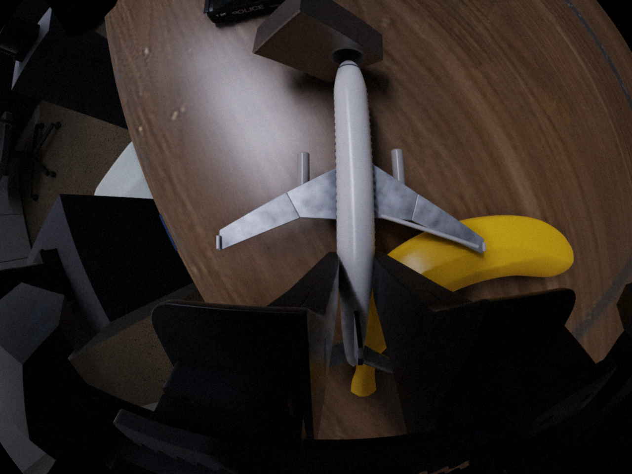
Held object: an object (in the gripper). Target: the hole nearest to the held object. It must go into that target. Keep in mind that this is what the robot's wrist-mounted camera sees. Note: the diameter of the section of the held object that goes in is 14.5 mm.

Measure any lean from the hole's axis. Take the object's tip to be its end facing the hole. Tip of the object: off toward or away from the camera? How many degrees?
Away, 5.8°

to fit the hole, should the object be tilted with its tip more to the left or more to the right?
right

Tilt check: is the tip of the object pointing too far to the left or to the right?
left

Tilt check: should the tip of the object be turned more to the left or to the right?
right
